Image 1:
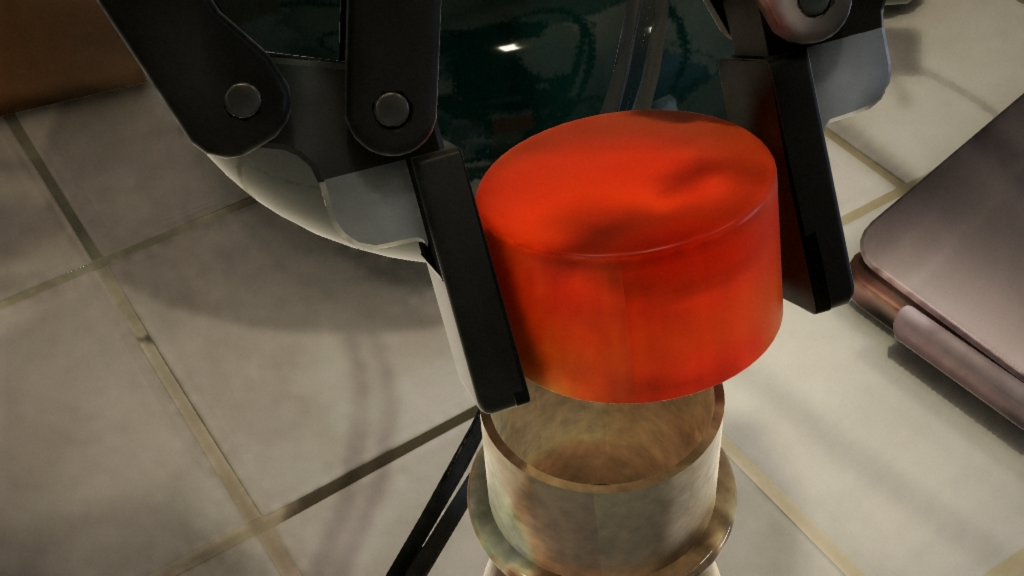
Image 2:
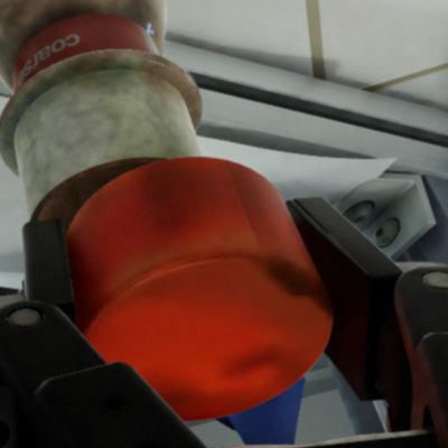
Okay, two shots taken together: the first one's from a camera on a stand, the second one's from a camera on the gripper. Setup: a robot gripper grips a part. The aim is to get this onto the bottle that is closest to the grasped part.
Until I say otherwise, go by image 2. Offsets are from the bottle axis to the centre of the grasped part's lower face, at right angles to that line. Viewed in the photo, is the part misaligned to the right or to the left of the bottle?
Right
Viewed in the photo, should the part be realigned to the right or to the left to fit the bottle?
Left
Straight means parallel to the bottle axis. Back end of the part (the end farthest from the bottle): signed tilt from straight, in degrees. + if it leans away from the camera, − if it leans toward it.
-13°
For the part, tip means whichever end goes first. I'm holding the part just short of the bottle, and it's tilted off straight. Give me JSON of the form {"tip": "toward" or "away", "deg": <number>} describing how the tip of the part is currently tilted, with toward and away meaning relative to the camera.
{"tip": "away", "deg": 13}
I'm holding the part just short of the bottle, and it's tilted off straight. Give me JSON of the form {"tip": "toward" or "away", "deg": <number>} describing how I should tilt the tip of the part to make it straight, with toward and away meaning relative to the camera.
{"tip": "toward", "deg": 13}
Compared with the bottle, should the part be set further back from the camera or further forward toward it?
Further back
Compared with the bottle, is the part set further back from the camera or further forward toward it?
Further forward
